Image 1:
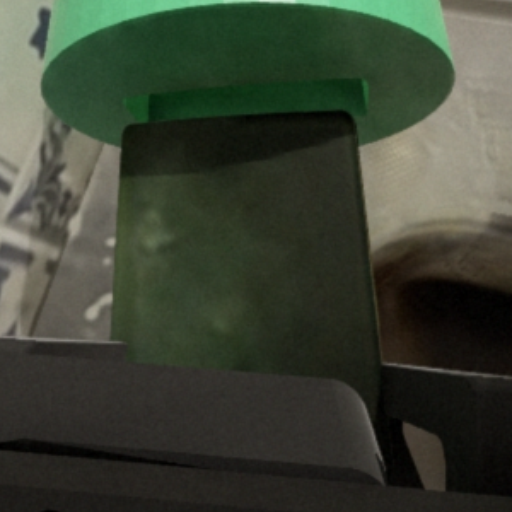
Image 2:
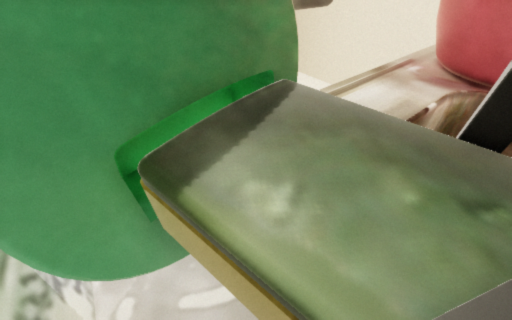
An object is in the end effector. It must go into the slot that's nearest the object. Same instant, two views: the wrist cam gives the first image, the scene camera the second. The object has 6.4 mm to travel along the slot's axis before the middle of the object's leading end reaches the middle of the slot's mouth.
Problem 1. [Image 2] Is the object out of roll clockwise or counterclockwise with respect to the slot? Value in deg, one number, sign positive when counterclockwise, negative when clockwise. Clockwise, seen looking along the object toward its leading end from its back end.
-0.8

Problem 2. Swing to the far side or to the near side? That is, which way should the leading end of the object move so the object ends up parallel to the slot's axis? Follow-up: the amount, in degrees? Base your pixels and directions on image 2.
far side, 2.9°

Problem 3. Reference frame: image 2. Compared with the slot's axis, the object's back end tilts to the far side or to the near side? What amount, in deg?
far side, 2.9°

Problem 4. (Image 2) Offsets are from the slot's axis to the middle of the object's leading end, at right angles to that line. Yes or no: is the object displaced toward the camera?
Yes

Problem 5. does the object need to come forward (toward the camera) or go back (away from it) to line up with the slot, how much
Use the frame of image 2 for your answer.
back, 3.2 mm

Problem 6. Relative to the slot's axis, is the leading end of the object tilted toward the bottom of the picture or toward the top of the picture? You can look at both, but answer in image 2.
up

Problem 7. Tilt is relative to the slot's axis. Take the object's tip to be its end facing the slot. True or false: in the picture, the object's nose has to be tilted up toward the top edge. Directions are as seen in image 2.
False

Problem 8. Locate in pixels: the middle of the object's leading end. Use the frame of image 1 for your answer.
[239, 123]

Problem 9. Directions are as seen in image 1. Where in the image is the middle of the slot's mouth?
[246, 105]

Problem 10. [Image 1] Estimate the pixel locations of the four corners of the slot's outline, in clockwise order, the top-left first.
[115, 95], [369, 74], [367, 115], [147, 131]

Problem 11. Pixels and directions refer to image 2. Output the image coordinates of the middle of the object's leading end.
[229, 135]

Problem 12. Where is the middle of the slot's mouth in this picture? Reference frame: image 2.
[221, 132]

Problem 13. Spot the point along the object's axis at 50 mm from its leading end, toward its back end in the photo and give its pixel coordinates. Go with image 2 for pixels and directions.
[369, 212]

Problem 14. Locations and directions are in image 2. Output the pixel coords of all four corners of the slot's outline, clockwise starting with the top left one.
[102, 146], [275, 62], [272, 126], [151, 222]

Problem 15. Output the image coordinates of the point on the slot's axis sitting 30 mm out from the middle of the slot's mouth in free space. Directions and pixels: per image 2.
[288, 163]

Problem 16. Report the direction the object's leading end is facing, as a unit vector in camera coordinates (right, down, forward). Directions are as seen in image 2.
[-0.79, -0.45, 0.41]

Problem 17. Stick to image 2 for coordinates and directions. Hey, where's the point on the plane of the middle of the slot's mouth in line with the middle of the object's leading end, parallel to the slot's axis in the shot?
[216, 129]

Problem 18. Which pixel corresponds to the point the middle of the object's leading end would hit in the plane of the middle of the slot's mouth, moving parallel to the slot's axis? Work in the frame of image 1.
[238, 103]
